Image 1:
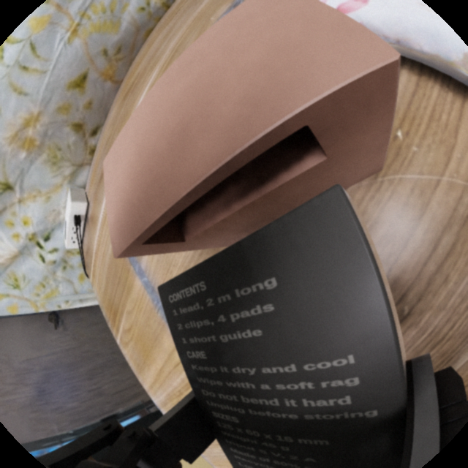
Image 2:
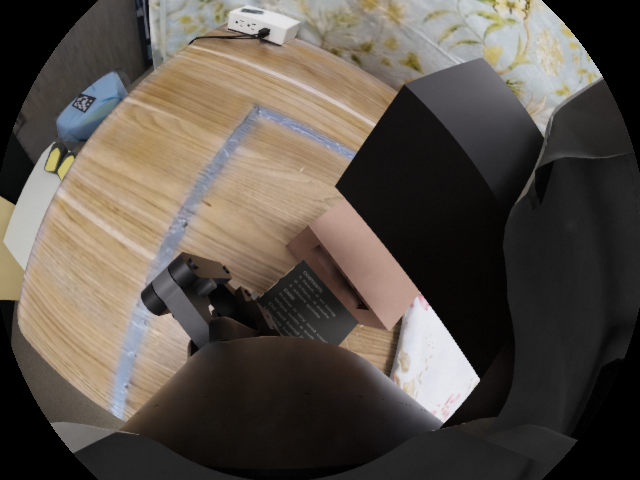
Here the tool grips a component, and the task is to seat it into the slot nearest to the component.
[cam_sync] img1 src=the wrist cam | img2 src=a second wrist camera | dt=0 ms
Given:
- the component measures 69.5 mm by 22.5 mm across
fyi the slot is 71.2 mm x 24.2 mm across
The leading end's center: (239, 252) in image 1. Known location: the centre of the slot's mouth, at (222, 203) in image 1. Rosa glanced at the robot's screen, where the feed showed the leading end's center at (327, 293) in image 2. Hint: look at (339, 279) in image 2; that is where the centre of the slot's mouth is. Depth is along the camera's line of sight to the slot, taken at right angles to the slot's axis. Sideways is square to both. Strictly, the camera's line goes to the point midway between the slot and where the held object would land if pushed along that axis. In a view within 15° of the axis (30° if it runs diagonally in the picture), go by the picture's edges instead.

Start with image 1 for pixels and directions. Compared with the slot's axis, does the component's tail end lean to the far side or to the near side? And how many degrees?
Near side, 4°
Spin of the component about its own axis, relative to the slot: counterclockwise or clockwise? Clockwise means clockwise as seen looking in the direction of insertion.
Counterclockwise
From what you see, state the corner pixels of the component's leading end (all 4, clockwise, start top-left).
(156, 286), (338, 181), (354, 200), (200, 279)
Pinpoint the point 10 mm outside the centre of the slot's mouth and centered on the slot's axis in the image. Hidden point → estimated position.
(232, 231)
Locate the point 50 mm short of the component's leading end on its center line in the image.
(291, 398)
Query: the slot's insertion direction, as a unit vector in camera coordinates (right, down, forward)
[-0.33, -0.92, 0.21]
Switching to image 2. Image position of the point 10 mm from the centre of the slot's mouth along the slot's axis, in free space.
(331, 287)
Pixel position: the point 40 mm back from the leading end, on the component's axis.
(293, 326)
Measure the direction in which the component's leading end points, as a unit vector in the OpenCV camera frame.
[0.67, -0.58, 0.46]
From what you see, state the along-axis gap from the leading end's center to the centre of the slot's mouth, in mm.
17 mm
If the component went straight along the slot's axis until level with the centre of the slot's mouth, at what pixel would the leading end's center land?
(341, 280)
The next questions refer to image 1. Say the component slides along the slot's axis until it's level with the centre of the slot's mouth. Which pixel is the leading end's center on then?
(221, 201)
